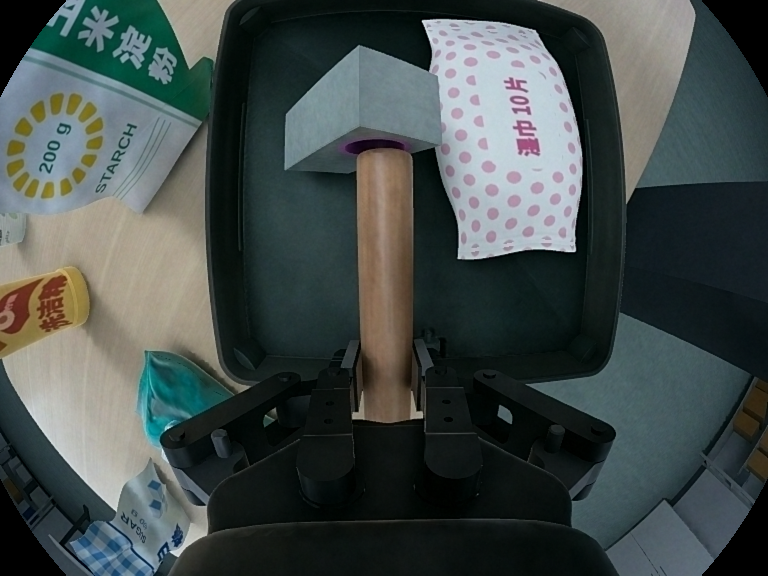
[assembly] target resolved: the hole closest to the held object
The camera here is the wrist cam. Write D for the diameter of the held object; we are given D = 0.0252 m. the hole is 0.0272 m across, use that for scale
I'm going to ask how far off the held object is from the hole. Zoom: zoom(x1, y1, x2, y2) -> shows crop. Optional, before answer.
zoom(290, 80, 550, 340)
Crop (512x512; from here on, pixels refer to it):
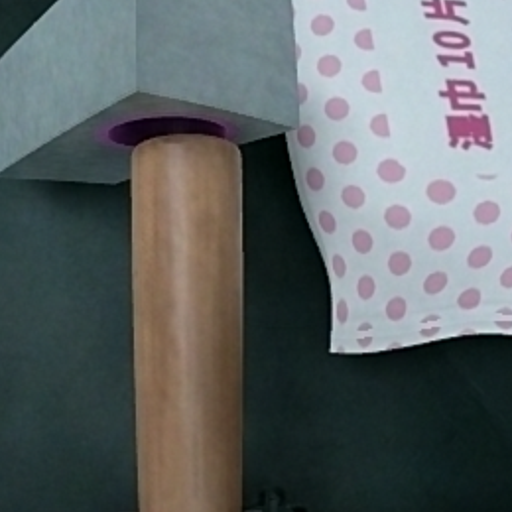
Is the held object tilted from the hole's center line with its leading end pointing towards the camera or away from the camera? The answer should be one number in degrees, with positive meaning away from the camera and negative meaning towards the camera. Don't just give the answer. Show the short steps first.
If it were straight, the held object would be seen about 76° from end-on
It's seen about 74° from end-on
Its back end leans 76 - 74 = 2° towards the camera, so its leading end points away from the camera
Final answer: +2
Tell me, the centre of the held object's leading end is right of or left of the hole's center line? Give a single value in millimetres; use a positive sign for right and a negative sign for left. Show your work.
Leading end at x=186, y=146, hole at x=167, y=134
Gap along the axis ≈ 2.5 mm
Pushed straight in, it lands at x=185, y=136
Its miss has a component of 18.5 px right
Scale that way ≈ 4.36 px/mm
Offset = 18.5 / 4.36 = 4.2 mm
Final answer: +4.2
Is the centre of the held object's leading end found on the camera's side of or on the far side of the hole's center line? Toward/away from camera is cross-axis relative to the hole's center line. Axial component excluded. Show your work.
Leading end at x=186, y=146, hole at x=167, y=134
Gap along the axis ≈ 2.5 mm
Pushed straight in, it lands at x=185, y=136
Its miss has a component of 3.3 px away from the camera
Scale that way ≈ 1.13 px/mm
Offset = 3.3 / 1.13 = 2.9 mm
Final answer: far side
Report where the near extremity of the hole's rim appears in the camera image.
x=165, y=116
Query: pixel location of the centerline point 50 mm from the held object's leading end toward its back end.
x=188, y=359
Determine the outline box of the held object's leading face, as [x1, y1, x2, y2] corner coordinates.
[132, 131, 239, 159]
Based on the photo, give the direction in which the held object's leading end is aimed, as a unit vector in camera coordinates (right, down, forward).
[-0.01, -0.98, -0.18]
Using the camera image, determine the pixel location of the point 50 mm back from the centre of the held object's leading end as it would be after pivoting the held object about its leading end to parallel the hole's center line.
x=190, y=358
